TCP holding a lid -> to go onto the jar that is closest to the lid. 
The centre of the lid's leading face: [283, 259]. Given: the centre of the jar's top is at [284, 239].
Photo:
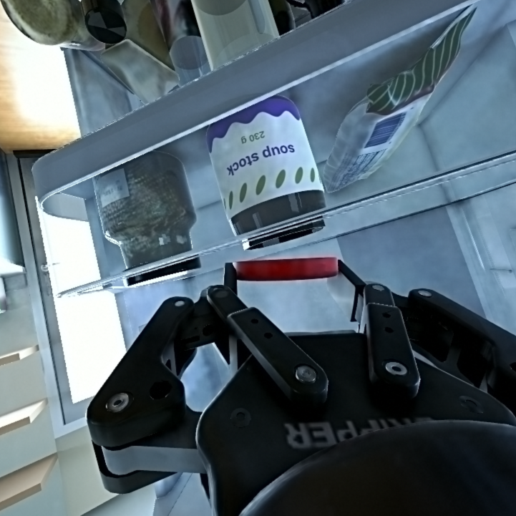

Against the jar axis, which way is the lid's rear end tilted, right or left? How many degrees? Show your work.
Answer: Leading end at [283, 259]
10 mm back along its center line: [284, 275]
If it were straight, that would be at [287, 274]
The difference has a component of 3.4 px left
At about 1.61 px/mm, that's 3.4 / 1.61 = 2.1 mm
Its rear end leans asin(2.1 / 10) = 12° that way, so its leading end points right
Answer: 12° left
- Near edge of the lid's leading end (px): [282, 259]
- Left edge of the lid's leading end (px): [233, 261]
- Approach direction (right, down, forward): [-0.25, -0.96, 0.11]
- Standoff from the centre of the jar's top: 13.1 mm
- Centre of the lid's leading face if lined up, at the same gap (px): [289, 257]
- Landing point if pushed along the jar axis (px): [277, 239]
